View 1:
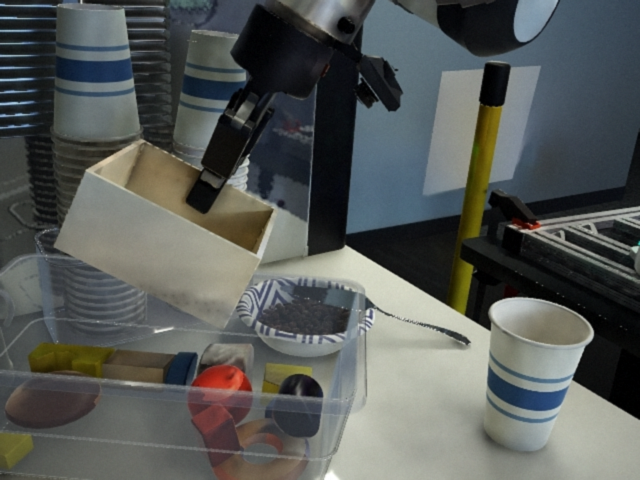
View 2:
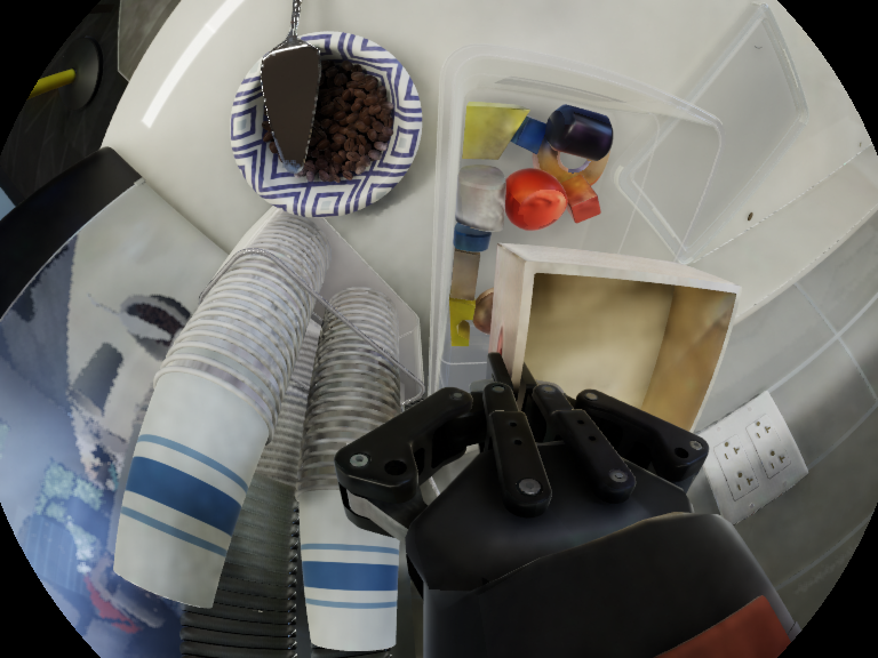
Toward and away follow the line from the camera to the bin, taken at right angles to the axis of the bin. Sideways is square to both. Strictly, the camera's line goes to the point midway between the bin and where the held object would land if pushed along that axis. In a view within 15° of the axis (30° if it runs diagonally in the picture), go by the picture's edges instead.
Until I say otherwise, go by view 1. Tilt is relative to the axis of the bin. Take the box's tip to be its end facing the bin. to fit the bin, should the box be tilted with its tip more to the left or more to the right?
right
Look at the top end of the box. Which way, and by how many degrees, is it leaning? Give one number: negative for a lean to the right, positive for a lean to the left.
-24.3°
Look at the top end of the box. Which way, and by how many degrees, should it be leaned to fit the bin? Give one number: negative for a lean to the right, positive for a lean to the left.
+24.3°
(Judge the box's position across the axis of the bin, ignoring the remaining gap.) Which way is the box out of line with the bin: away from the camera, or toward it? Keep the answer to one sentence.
It is out of line away from the camera.
